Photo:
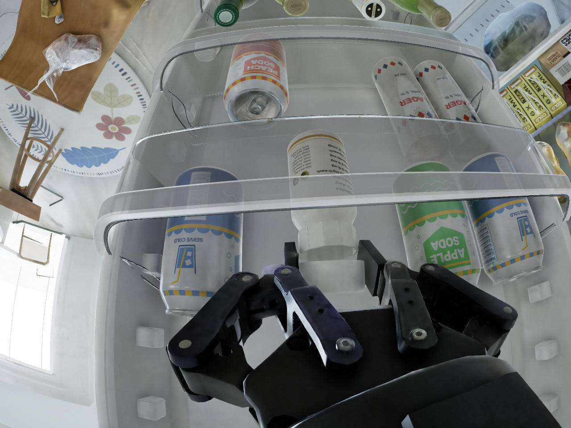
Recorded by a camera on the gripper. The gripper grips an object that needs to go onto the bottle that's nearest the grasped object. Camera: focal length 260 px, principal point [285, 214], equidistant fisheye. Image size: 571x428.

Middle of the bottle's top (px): [328, 254]
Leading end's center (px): [329, 263]
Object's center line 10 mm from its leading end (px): [329, 279]
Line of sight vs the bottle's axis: 74°
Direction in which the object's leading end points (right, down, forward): [-0.01, -0.96, 0.27]
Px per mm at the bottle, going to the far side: 0.4
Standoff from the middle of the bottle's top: 5.7 mm
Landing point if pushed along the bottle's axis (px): [328, 254]
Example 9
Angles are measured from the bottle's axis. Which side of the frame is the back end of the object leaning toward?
Left
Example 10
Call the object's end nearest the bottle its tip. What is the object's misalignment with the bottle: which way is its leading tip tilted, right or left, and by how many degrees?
Right, 3 degrees
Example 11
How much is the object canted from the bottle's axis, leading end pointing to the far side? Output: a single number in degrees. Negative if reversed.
-9
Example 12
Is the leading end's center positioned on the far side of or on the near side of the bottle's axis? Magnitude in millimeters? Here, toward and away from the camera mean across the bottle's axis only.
Hard to tell from this view: probably between 8.0 mm to the near side and 2.0 mm to the far side. I'd look again from closer, or from another side.
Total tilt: 10°
